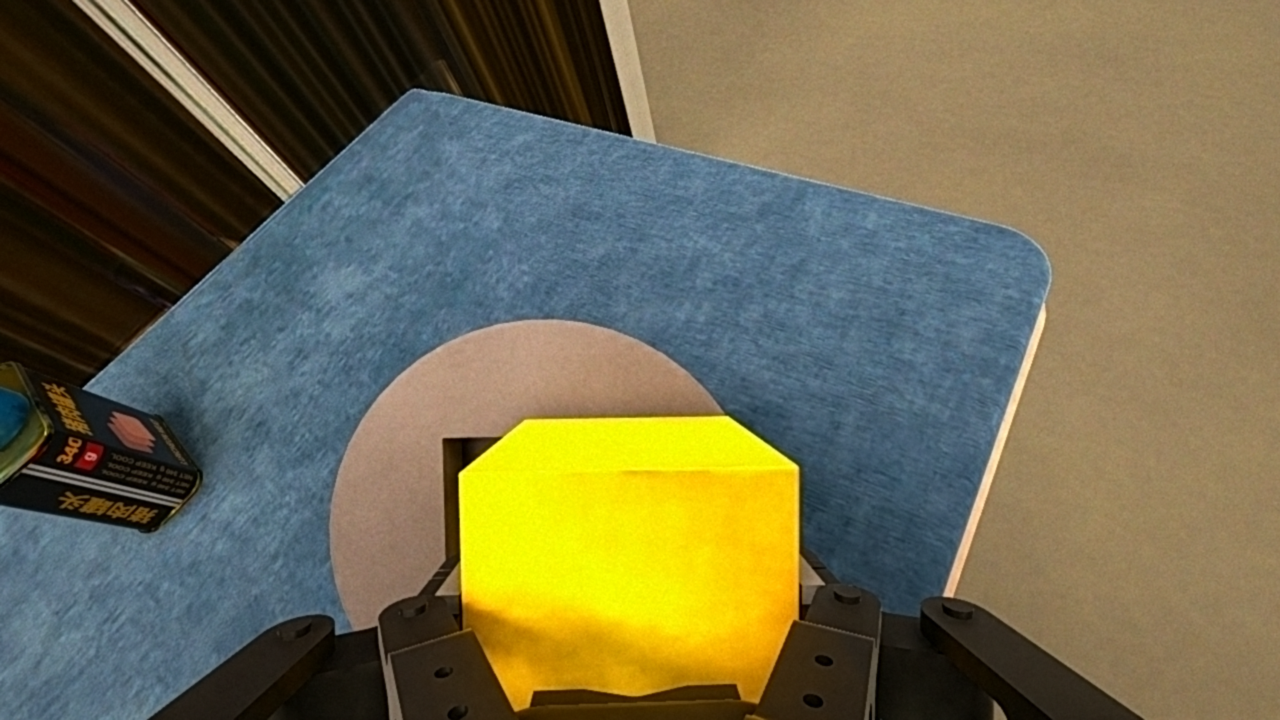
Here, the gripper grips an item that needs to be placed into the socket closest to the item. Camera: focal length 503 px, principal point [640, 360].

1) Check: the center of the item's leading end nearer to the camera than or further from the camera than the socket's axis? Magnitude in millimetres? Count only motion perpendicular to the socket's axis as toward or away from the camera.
14.4 mm nearer
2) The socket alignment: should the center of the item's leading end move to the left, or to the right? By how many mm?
25.9 mm left
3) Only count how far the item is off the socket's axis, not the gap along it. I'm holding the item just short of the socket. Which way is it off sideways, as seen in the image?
Right.
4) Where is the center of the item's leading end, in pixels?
[628, 518]
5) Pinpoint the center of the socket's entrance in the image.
[546, 536]
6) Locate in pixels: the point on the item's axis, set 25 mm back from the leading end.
[629, 548]
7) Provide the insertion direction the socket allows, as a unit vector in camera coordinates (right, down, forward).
[-0.01, -0.03, 1.00]
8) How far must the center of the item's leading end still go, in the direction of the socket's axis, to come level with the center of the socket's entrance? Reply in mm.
2.2 mm
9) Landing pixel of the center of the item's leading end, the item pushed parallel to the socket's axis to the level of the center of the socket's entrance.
[628, 516]
